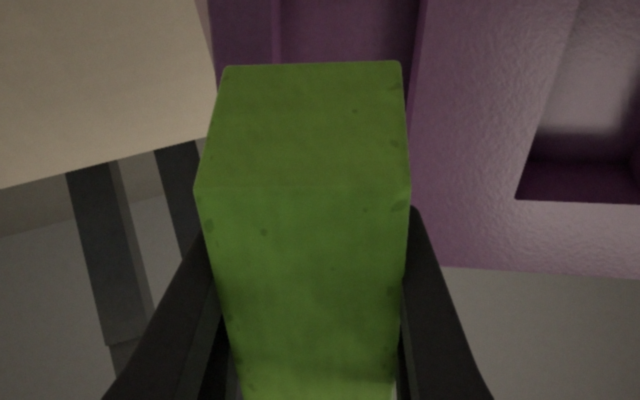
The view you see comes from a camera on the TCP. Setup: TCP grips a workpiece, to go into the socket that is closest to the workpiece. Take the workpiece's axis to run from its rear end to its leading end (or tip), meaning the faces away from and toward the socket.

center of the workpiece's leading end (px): (317, 198)
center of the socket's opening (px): (342, 82)
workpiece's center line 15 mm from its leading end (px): (313, 261)
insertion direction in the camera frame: [0.07, -0.68, 0.73]
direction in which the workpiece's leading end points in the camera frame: [0.04, -0.72, 0.70]
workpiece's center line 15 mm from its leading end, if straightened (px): (310, 258)
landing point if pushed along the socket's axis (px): (330, 81)

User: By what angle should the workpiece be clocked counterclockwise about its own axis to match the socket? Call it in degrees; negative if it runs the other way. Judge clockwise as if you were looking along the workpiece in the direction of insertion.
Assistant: -3

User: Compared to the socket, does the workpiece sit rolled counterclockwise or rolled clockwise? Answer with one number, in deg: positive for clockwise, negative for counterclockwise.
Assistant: -3

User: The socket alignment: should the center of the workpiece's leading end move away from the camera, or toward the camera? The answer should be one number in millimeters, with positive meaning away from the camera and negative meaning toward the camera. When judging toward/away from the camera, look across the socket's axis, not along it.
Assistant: 0.2

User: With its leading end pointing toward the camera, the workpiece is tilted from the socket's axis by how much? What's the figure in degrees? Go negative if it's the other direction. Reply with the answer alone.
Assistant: 3

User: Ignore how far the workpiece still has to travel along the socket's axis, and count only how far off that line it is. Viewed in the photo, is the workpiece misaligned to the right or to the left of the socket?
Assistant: Left

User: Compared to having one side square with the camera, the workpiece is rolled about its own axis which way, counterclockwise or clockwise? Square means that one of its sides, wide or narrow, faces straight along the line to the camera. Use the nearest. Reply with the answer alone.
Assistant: counterclockwise

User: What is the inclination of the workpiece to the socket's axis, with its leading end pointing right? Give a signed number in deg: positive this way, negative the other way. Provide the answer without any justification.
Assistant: -2
